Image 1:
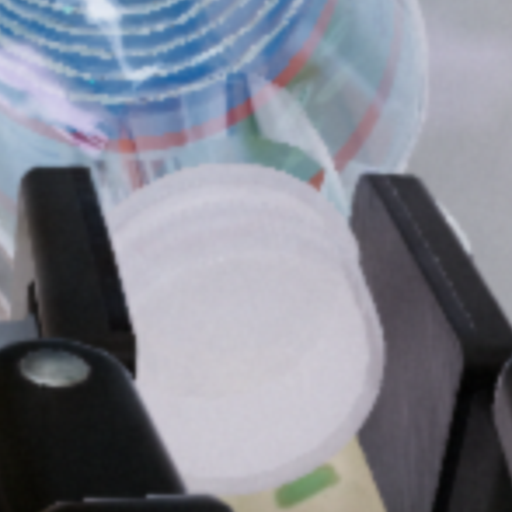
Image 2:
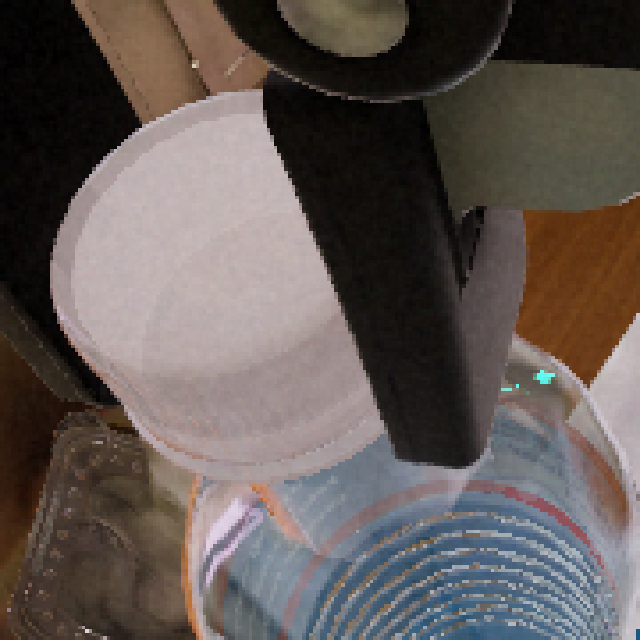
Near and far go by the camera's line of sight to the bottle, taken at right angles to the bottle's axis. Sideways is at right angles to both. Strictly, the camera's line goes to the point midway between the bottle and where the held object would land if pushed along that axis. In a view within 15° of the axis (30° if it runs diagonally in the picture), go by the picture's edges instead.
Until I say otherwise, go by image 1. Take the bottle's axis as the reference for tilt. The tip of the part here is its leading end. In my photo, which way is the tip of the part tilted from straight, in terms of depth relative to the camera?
Toward the camera
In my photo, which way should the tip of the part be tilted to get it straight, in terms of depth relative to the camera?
Away from the camera
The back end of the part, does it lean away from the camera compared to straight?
Yes
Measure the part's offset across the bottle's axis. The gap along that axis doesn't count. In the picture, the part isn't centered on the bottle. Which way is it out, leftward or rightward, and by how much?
Leftward, 3 mm
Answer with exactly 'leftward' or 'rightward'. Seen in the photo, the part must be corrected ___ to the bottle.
rightward
